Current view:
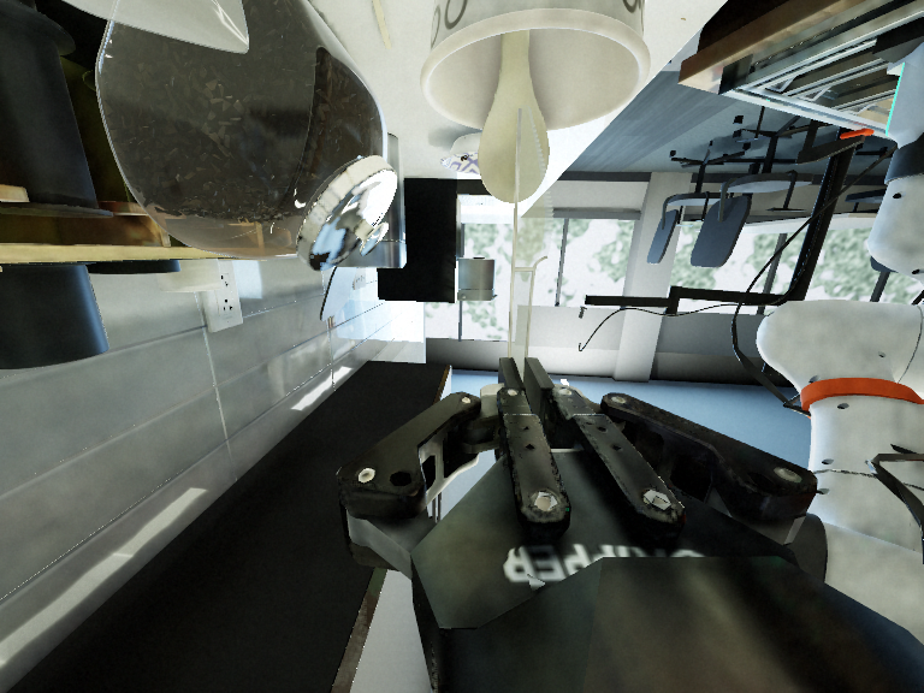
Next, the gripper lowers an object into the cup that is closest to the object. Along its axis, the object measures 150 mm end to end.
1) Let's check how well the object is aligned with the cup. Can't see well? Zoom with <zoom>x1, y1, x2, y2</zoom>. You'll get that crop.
<zoom>330, 0, 710, 380</zoom>
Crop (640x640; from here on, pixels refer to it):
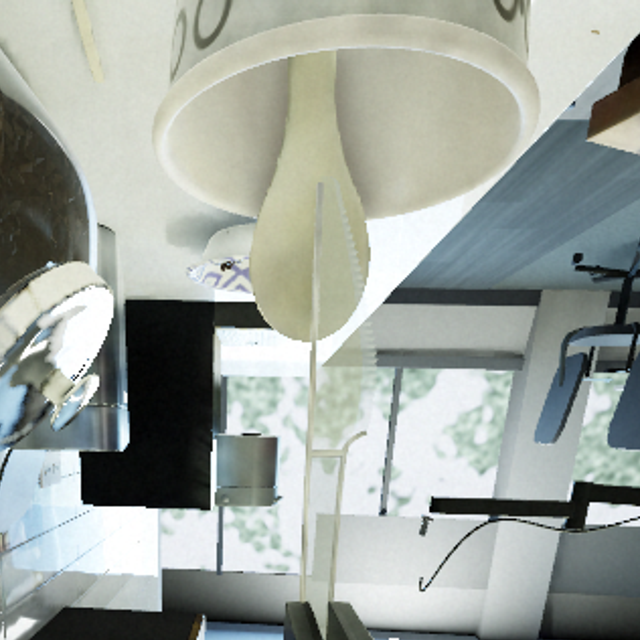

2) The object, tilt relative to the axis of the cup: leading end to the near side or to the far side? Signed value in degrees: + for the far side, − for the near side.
1.1

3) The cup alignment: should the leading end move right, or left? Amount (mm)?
0.1 mm right

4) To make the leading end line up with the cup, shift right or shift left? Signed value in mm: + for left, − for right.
-0.1

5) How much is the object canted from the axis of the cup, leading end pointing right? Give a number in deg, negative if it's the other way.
-1.1

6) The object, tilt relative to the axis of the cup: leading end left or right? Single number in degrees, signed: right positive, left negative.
-1.1

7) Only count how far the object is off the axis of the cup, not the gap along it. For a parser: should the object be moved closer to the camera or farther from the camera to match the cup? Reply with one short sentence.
It should be moved closer to the camera.
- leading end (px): (330, 176)
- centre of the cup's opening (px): (332, 160)
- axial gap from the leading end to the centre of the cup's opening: 1.5 mm
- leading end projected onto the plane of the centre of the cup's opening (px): (330, 169)
